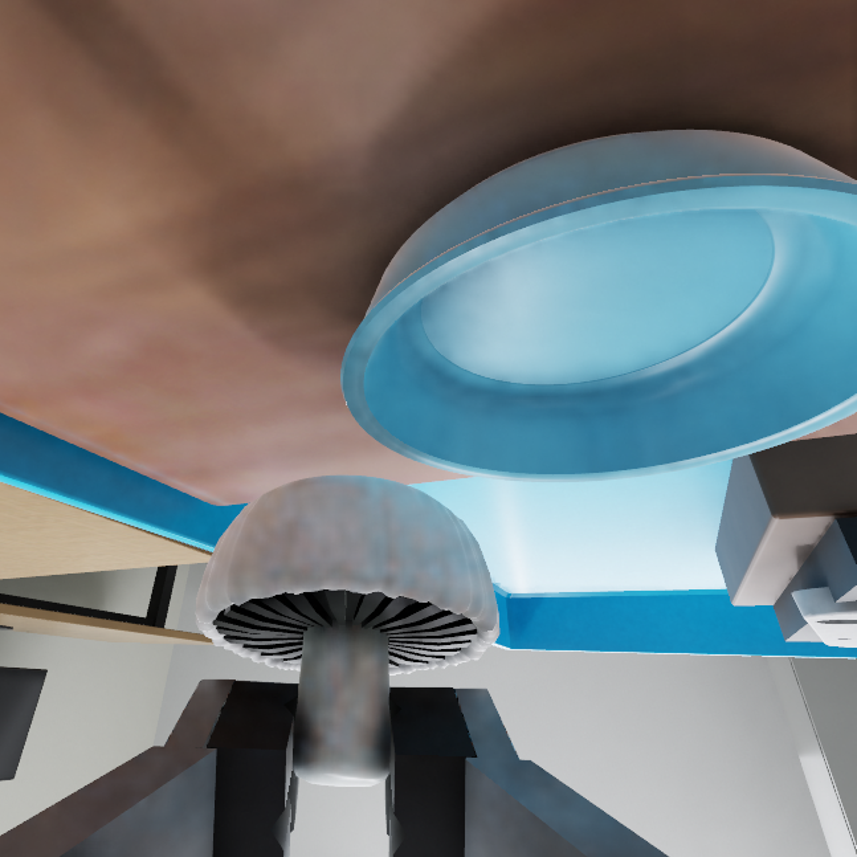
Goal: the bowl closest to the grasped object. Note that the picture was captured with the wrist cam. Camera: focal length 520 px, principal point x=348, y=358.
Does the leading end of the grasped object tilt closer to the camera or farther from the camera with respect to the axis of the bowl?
Farther

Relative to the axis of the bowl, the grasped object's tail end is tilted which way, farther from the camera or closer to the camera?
Closer

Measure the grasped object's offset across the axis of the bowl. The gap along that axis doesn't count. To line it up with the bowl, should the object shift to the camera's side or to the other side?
the camera's side

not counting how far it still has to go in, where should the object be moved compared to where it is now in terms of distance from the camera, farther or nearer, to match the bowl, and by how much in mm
nearer, 20.7 mm

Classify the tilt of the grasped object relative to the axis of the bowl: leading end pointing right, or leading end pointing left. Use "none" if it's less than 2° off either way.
Left
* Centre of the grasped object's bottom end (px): x=350, y=521
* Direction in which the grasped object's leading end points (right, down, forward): [0.04, -0.73, 0.68]
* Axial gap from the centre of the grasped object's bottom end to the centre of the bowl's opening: 11.7 mm
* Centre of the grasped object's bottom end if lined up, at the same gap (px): x=618, y=477
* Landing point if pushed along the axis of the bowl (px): x=353, y=458
